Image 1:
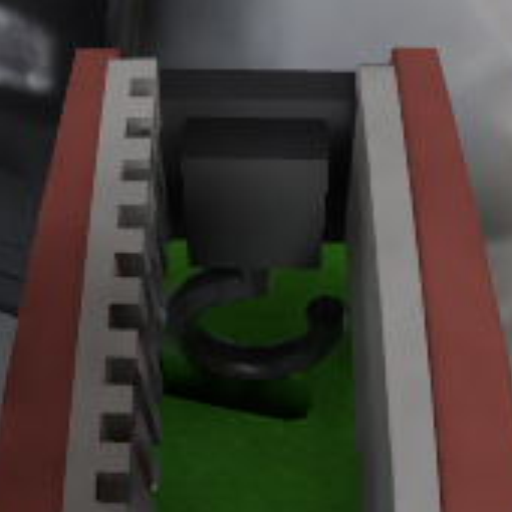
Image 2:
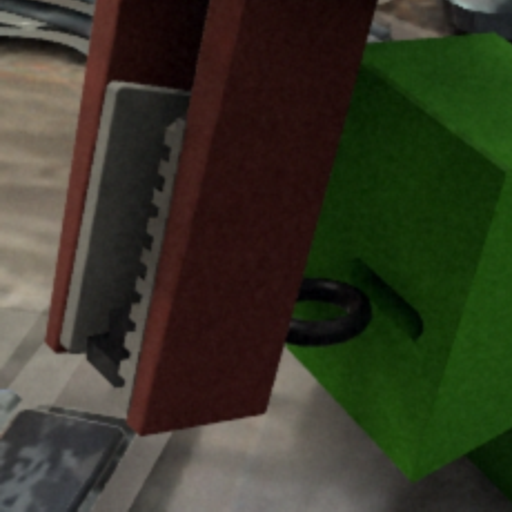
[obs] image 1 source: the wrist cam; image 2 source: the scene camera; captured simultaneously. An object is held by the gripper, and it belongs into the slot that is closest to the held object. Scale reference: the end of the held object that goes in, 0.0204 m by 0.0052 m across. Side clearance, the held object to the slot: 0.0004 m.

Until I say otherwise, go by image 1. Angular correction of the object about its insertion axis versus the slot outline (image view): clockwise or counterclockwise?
clockwise
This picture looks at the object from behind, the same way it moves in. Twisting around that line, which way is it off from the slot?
Counterclockwise.
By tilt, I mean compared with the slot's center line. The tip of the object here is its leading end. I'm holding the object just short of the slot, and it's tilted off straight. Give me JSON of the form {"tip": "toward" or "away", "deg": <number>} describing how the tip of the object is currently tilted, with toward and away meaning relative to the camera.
{"tip": "away", "deg": 2}
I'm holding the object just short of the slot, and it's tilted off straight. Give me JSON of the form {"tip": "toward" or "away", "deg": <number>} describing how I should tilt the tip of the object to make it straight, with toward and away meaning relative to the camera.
{"tip": "toward", "deg": 2}
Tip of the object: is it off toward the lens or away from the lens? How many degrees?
Away from the lens, 2°
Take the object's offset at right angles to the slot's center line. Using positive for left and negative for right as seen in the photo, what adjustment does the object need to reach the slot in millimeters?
+3.2 mm
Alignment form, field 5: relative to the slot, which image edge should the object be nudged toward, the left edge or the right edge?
Left edge
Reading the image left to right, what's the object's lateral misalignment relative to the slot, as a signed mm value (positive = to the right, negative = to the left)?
+3.2 mm
